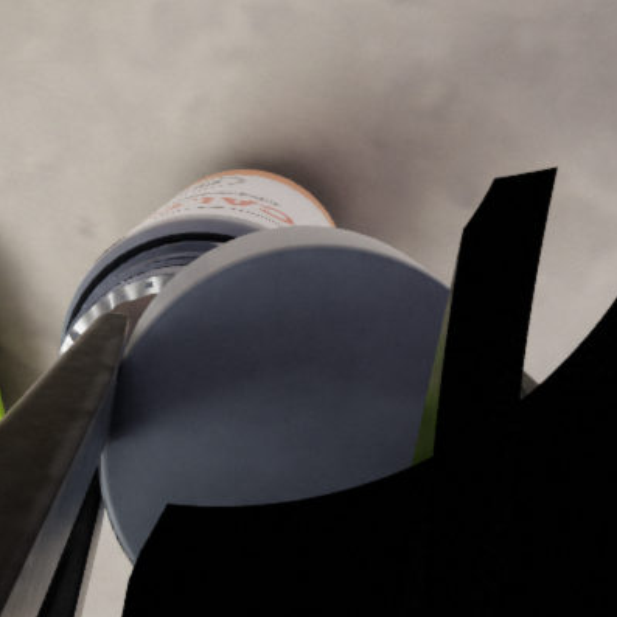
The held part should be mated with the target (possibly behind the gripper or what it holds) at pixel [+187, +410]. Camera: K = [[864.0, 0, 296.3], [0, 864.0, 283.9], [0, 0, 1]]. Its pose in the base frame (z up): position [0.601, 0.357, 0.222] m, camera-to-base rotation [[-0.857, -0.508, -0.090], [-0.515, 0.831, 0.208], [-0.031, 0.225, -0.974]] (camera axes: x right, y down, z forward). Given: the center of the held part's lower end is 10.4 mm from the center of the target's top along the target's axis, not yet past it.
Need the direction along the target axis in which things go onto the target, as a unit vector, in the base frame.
[0.00, 0.00, -1.00]

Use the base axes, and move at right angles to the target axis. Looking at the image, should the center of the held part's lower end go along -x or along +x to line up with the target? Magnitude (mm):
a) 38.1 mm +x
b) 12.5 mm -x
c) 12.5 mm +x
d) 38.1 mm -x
c

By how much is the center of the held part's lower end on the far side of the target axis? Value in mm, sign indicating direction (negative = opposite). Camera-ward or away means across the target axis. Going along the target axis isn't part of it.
-8.3

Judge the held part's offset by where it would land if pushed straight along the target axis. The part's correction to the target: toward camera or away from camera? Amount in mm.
Away from camera, 8.3 mm.

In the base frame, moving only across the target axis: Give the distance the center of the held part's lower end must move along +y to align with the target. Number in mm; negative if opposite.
12.5

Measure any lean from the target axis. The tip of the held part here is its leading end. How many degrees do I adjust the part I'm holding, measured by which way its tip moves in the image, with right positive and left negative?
6°

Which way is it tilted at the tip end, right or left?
left

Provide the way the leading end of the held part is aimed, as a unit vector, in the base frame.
[0.07, 0.11, -0.99]

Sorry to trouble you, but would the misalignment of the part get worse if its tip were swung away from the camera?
Yes
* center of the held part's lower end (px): (303, 409)
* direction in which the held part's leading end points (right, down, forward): [-0.09, -0.17, 0.98]
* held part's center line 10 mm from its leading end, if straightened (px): (301, 440)
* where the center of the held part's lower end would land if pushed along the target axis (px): (304, 383)
